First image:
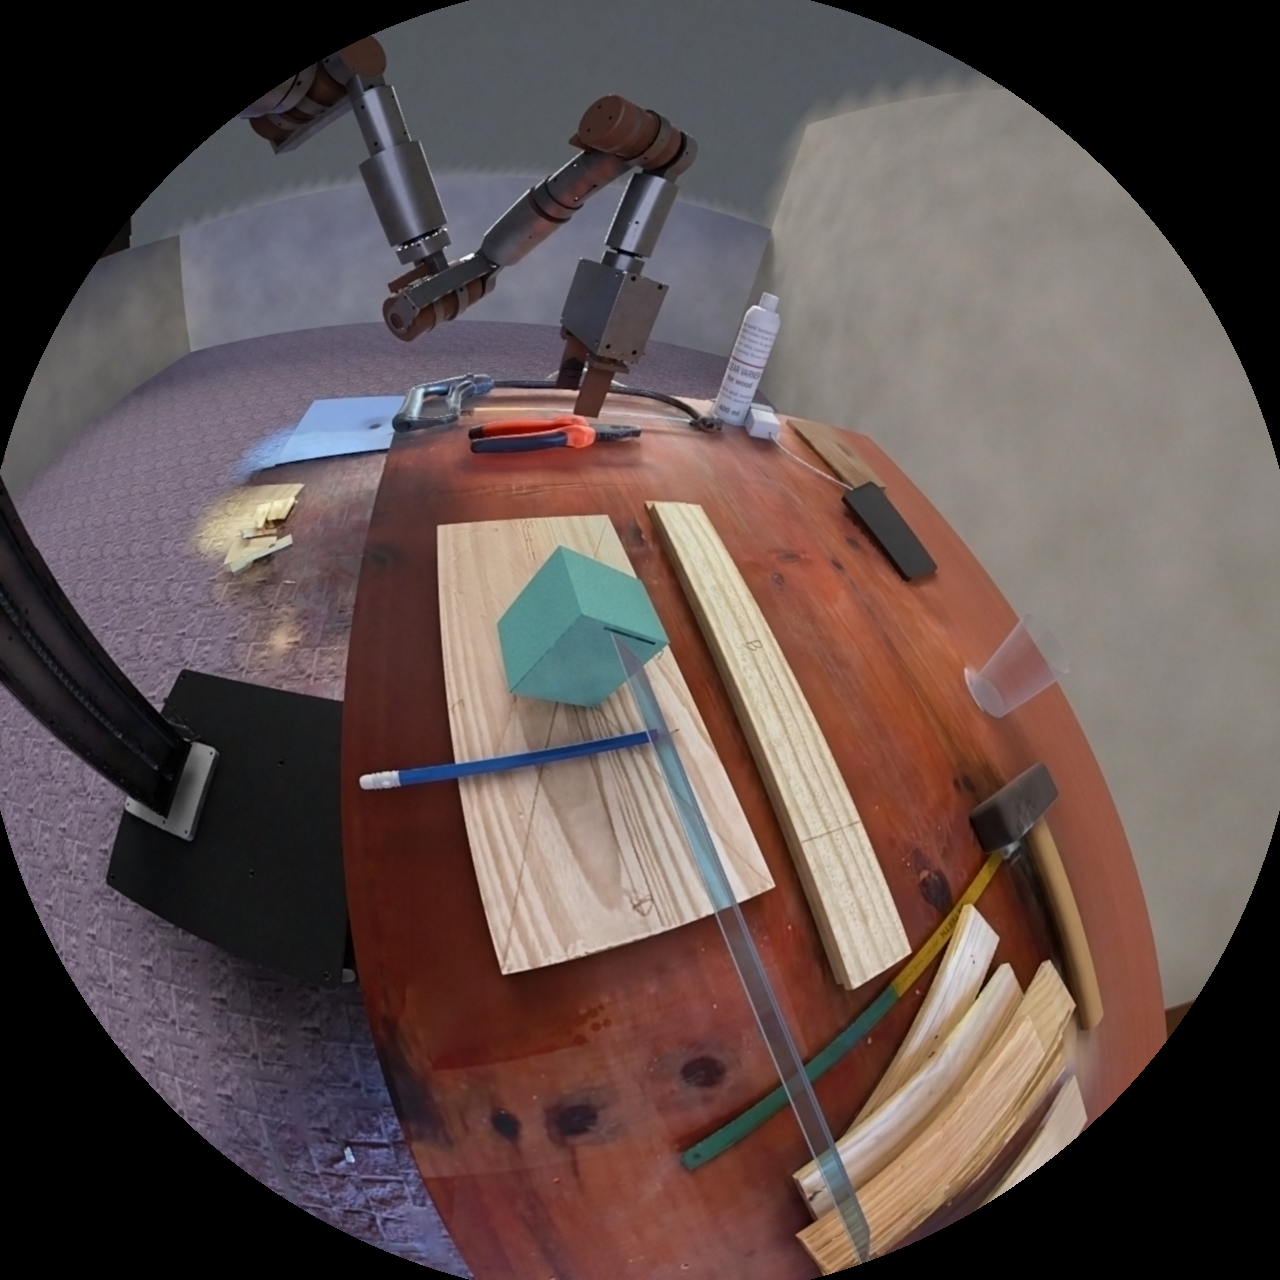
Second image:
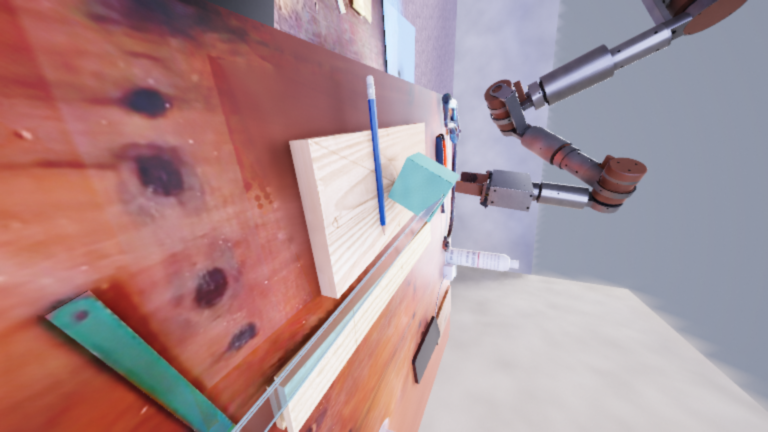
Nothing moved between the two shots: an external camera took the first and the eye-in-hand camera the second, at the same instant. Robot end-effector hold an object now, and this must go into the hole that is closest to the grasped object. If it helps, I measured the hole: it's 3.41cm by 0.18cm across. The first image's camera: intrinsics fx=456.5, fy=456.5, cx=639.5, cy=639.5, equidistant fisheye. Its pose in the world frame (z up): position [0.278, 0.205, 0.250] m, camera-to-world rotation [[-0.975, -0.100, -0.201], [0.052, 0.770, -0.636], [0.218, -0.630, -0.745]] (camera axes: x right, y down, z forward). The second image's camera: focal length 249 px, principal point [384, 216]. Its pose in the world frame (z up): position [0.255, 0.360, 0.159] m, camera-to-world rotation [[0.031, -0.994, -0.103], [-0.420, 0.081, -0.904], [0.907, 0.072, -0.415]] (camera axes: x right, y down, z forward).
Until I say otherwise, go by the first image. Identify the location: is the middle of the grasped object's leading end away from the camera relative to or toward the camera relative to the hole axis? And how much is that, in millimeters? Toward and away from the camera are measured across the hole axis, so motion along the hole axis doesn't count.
Away, 2.3 mm

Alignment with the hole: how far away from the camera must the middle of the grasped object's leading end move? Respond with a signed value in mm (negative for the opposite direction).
-2.3

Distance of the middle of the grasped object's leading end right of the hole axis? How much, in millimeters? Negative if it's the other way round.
-3.9

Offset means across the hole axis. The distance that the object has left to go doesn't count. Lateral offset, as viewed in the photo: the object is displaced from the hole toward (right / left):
Left

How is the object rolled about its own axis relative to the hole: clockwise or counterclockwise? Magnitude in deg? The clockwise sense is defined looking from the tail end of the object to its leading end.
Clockwise, 22°

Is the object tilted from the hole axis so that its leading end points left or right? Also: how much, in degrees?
0°

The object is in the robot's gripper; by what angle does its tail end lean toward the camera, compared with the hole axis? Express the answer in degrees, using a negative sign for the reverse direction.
0
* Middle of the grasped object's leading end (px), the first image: [626, 648]
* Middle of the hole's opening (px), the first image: [631, 636]
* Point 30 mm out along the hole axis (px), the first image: [652, 689]
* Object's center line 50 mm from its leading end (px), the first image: [663, 743]
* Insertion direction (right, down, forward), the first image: [-0.32, -0.77, 0.56]
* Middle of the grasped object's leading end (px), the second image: [432, 204]
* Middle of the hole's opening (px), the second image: [436, 205]
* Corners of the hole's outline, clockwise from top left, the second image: [443, 193], [444, 194], [430, 217], [428, 216]
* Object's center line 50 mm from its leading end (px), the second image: [420, 219]
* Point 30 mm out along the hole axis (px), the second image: [429, 214]
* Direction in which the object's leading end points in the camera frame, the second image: [0.41, -0.34, 0.84]
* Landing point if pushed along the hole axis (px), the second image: [433, 203]
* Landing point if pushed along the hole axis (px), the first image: [624, 641]
